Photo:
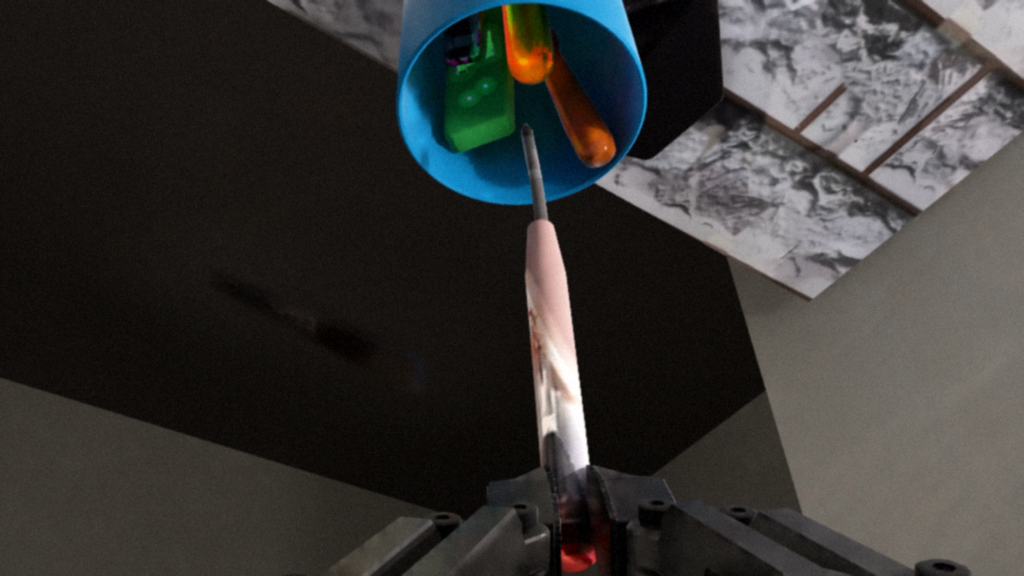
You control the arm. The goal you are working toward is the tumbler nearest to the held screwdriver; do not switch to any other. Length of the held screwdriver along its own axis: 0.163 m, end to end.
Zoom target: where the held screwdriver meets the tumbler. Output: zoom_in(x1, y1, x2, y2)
zoom_in(250, 0, 690, 440)
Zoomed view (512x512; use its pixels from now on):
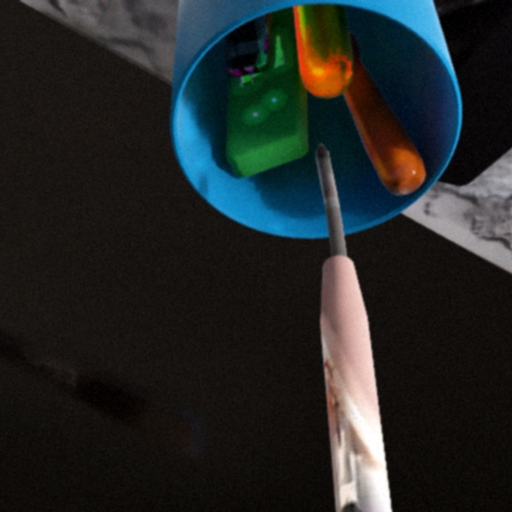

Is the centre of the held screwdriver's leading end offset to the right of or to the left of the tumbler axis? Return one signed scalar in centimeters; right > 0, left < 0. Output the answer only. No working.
0.1

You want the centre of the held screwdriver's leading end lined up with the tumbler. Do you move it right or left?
Left

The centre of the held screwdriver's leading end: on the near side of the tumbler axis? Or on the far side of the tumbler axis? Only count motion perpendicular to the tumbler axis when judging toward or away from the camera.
Far side

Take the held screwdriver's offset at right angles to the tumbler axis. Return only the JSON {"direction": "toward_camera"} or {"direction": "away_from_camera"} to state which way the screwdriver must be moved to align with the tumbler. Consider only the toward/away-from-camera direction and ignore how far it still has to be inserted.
{"direction": "toward_camera"}

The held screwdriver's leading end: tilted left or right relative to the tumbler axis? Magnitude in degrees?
0.2° right

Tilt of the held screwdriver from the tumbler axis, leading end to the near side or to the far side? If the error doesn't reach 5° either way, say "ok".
ok

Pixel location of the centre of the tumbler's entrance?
(316, 130)

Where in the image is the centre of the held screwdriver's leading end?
(320, 145)

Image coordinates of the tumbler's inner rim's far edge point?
(327, 234)

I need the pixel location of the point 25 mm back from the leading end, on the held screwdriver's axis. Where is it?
(326, 199)

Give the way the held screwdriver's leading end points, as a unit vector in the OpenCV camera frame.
[-0.05, -0.71, 0.71]

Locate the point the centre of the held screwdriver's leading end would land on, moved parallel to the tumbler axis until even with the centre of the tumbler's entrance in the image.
(320, 141)
